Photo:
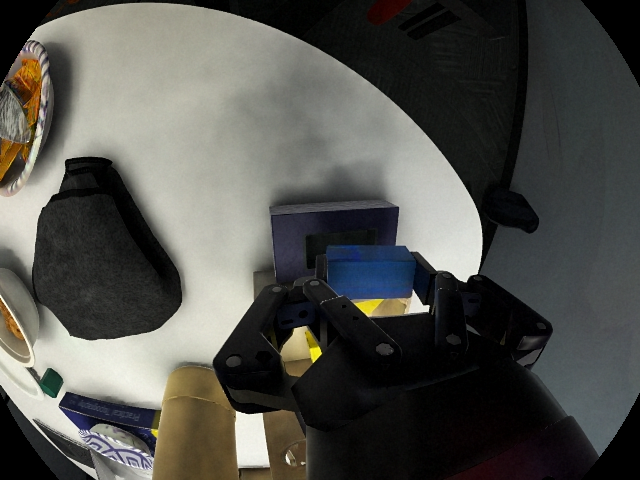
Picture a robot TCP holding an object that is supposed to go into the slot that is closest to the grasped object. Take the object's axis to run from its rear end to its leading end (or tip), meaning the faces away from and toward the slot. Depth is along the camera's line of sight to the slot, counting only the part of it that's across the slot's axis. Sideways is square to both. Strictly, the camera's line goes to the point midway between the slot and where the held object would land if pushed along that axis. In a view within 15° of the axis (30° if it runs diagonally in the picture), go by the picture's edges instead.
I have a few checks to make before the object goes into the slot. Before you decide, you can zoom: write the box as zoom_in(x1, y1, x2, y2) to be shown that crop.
zoom_in(270, 210, 460, 400)
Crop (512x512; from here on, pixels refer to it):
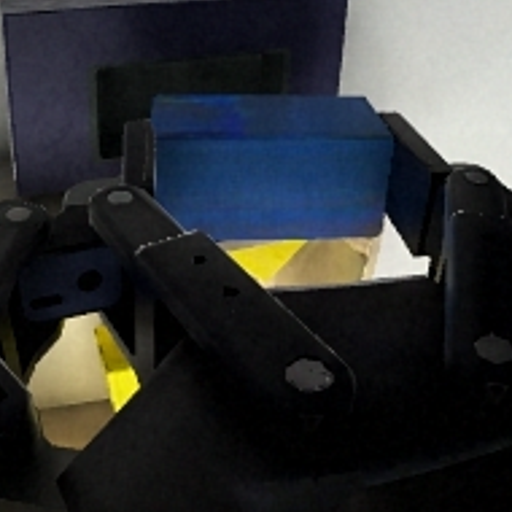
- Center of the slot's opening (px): (193, 105)
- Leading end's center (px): (260, 143)
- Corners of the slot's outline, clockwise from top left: (95, 69), (285, 51), (277, 136), (98, 159)
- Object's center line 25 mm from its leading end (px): (272, 186)
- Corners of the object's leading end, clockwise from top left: (153, 94), (368, 94), (356, 187), (153, 188)
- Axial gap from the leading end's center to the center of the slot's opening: 26.5 mm
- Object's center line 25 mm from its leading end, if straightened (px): (300, 187)
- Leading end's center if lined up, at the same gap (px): (224, 143)
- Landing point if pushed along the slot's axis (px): (225, 105)

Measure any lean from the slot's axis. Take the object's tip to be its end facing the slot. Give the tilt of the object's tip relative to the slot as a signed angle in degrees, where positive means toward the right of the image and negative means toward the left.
+12°

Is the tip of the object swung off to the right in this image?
Yes.

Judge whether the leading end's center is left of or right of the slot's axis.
Right

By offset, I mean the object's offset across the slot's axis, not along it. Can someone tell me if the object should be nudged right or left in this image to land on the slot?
It should be nudged left.

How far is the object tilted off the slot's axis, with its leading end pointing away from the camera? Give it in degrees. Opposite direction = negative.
13

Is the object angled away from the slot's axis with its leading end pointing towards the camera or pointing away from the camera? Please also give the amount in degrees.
Away, 13°

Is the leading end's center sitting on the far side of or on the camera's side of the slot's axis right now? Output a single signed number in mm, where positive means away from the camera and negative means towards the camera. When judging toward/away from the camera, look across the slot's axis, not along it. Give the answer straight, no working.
7.8
